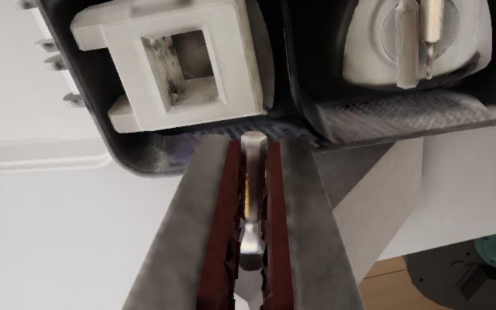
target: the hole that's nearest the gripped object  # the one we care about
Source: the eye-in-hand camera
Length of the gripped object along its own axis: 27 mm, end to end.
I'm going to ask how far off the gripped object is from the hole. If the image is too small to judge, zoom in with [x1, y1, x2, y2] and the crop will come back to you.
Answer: [120, 100, 310, 290]
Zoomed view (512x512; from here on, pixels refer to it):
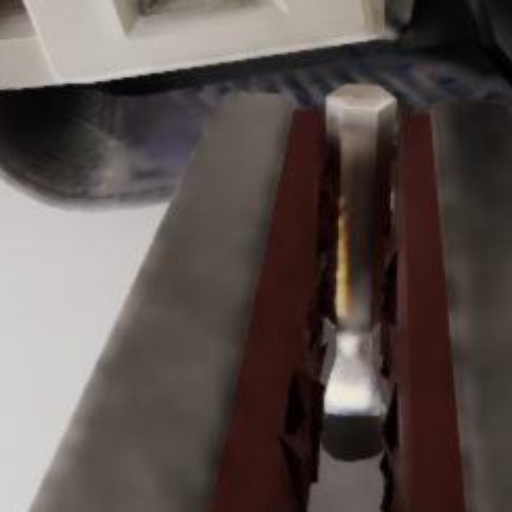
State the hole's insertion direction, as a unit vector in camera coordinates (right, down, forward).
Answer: [0.20, 0.82, 0.54]
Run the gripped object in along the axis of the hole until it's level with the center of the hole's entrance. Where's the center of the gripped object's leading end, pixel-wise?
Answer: (356, 428)
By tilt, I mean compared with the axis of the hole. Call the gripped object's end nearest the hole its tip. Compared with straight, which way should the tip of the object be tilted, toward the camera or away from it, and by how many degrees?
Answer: Away from the camera, 3°
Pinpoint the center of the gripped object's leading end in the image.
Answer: (352, 412)
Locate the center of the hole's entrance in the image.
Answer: (357, 429)
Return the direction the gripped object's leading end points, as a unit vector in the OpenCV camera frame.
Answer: [-0.02, 0.88, 0.47]
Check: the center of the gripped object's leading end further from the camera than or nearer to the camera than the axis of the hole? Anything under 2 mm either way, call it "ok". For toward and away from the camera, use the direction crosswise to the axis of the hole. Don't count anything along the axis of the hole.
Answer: ok
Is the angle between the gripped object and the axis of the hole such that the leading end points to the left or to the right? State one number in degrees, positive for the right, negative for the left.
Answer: -13
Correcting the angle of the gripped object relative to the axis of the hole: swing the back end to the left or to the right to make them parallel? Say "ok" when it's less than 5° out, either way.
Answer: left
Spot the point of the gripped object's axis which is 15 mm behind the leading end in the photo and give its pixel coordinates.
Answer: (357, 252)
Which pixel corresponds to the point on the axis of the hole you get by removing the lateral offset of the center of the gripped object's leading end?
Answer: (352, 413)
